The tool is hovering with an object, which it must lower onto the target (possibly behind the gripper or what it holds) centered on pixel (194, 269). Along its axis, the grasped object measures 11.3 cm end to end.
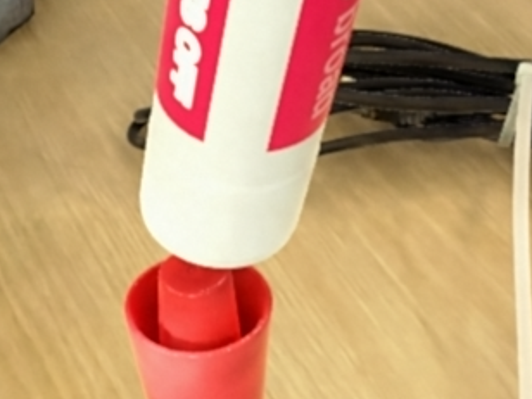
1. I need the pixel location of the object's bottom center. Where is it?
(217, 210)
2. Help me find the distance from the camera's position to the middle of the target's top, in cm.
14.5 cm
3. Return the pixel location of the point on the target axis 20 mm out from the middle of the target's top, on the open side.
(185, 135)
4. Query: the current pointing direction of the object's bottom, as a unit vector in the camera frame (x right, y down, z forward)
[-0.03, 0.55, 0.84]
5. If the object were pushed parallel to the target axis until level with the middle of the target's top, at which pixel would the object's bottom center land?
(221, 274)
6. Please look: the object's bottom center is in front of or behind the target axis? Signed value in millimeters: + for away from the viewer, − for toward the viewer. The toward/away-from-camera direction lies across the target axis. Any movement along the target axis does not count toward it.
-1.4
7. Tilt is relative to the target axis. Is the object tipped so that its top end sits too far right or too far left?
right
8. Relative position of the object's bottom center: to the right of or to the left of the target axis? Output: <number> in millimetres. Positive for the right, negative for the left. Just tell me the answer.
3.1
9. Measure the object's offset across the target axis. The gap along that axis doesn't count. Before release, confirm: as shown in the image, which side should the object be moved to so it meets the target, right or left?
Left
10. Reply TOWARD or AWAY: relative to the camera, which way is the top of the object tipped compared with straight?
TOWARD
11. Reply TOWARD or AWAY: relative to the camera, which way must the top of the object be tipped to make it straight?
AWAY
